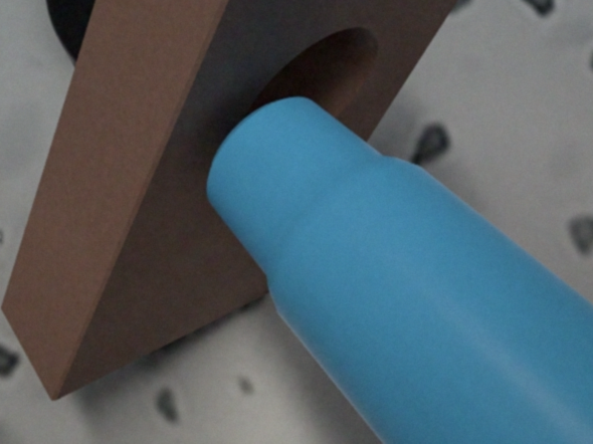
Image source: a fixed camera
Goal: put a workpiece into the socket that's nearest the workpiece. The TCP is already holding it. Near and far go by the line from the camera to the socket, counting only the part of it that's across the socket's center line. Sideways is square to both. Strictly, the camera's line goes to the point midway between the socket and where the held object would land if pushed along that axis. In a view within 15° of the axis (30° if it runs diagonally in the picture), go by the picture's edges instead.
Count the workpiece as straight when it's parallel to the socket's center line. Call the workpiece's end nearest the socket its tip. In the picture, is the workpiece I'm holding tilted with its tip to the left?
Yes
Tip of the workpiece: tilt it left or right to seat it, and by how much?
Right by 4.3°
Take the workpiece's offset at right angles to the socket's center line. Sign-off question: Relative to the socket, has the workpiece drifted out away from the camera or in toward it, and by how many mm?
In toward the camera, 11.3 mm
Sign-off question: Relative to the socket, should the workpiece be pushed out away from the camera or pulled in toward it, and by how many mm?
Out away from the camera, 11.3 mm
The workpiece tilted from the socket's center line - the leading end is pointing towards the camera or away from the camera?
Away
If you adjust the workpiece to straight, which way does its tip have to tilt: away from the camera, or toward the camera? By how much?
Toward the camera, 7.5 degrees
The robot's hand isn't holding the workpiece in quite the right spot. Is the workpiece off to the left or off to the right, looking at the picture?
It's off to the left.
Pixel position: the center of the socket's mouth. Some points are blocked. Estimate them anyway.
x=309, y=97
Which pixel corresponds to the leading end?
x=260, y=150
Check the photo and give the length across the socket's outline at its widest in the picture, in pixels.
180 px
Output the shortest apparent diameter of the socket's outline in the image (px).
72 px
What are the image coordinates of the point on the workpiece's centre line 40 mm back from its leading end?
x=452, y=341
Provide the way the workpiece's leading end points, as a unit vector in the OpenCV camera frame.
[-0.58, -0.54, 0.61]
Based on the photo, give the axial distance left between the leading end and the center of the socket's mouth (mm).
6.0 mm
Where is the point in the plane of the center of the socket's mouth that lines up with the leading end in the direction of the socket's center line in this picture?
x=237, y=124
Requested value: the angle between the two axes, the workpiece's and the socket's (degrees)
8.6°
